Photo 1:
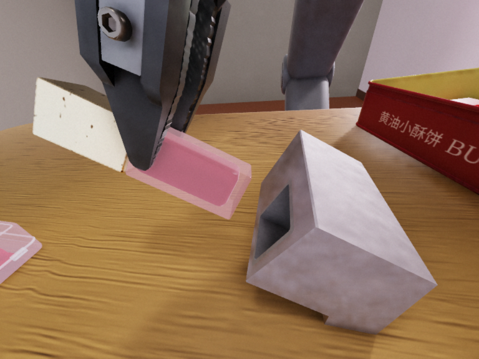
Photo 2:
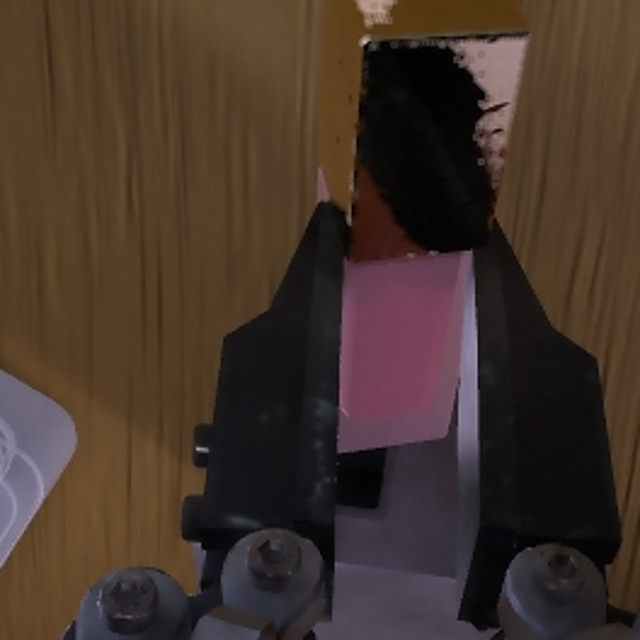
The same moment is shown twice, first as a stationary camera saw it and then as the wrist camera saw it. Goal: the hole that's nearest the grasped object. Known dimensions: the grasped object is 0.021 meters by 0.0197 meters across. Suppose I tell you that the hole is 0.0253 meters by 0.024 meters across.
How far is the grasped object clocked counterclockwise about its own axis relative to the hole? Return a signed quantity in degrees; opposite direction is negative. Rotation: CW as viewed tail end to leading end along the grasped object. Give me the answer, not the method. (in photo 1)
20
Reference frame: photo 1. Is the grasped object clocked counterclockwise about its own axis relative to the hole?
yes
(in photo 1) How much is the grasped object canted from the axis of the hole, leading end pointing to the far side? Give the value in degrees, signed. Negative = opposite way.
-1
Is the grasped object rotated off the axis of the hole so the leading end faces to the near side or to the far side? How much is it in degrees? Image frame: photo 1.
near side, 1 degree
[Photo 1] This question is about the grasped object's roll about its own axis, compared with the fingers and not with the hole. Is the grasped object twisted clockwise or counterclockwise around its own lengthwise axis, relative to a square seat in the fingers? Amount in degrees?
counterclockwise, 13 degrees
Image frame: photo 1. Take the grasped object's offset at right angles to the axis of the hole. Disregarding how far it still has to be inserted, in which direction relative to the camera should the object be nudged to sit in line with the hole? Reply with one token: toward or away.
toward
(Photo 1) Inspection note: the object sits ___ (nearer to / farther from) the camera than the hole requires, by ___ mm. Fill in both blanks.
Farther from, 6.9 mm
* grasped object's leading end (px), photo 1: [241, 191]
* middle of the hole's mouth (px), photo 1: [271, 221]
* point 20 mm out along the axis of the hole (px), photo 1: [228, 200]
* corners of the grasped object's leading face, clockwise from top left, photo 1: [252, 164], [252, 178], [229, 221], [233, 200]
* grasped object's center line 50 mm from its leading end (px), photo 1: [133, 141]
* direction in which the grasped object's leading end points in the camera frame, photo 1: [0.90, 0.42, 0.10]
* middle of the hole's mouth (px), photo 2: [321, 440]
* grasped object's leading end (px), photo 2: [377, 397]
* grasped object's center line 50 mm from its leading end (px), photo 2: [403, 180]
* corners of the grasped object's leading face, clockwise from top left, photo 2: [309, 356], [418, 342], [448, 439], [332, 457]
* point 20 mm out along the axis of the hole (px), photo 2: [324, 376]
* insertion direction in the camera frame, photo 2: [-0.11, 0.60, 0.80]
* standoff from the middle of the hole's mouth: 15.7 mm
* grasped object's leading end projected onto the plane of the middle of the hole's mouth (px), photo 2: [372, 446]
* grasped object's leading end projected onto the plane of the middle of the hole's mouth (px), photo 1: [272, 205]
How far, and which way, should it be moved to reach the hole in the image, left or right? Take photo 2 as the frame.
9.2 mm left
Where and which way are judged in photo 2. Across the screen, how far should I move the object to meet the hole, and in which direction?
9.2 mm to the left
